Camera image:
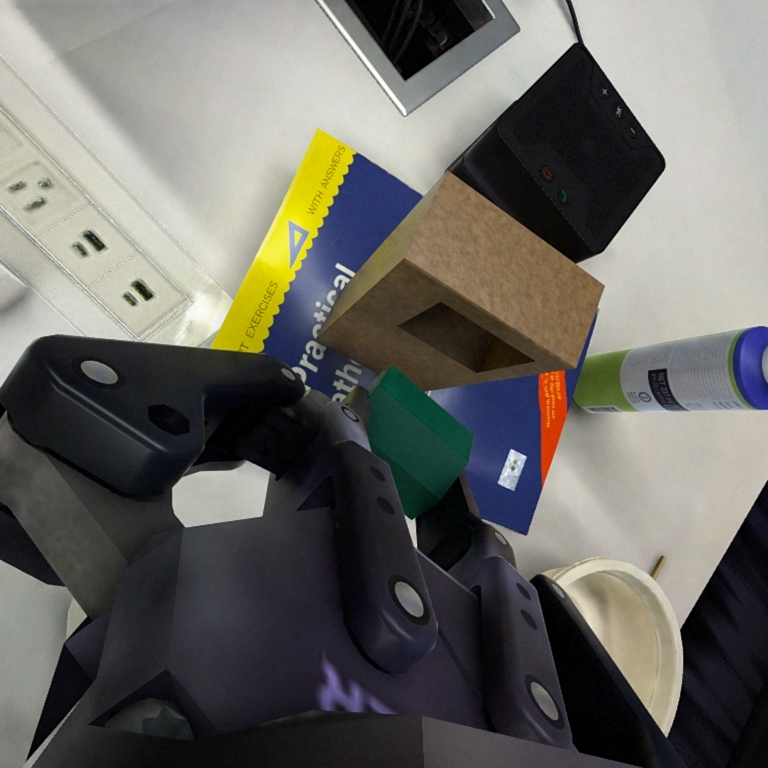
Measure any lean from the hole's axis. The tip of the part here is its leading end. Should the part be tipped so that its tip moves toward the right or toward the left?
Its tip should move toward the left.

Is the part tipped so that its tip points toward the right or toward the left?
Its tip points toward the right.

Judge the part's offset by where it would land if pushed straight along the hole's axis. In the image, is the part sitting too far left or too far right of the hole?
Left
